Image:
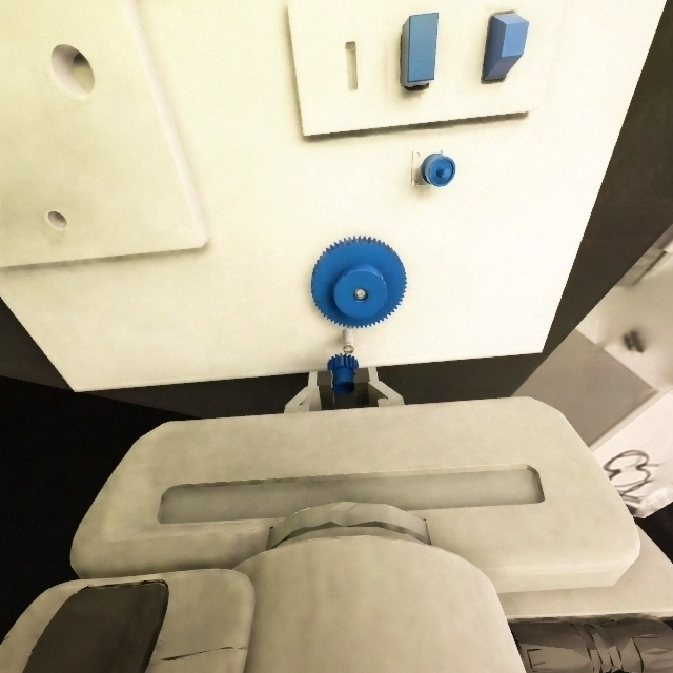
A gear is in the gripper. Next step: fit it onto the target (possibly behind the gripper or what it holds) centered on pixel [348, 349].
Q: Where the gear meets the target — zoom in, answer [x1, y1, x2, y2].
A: [270, 310, 380, 420]
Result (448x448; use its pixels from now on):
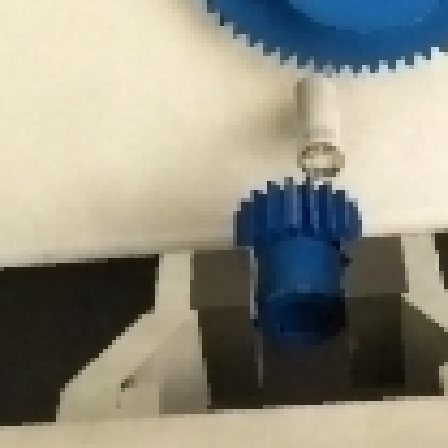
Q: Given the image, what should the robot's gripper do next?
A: Swing the gear's back end 9° closer to the camera, pivoting on its leading end. Move the gear 4.9 mm right and 9.0 mm closer to the camera. Then push it straight on.
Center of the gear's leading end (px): (297, 220)
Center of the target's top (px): (321, 162)
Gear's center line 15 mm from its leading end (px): (300, 290)
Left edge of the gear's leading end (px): (233, 225)
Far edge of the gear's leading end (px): (300, 261)
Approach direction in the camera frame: [-0.02, -0.56, 0.83]
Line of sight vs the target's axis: 37°
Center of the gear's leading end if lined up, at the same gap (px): (322, 176)
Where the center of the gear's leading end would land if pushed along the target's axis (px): (296, 206)
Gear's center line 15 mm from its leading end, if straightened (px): (300, 279)
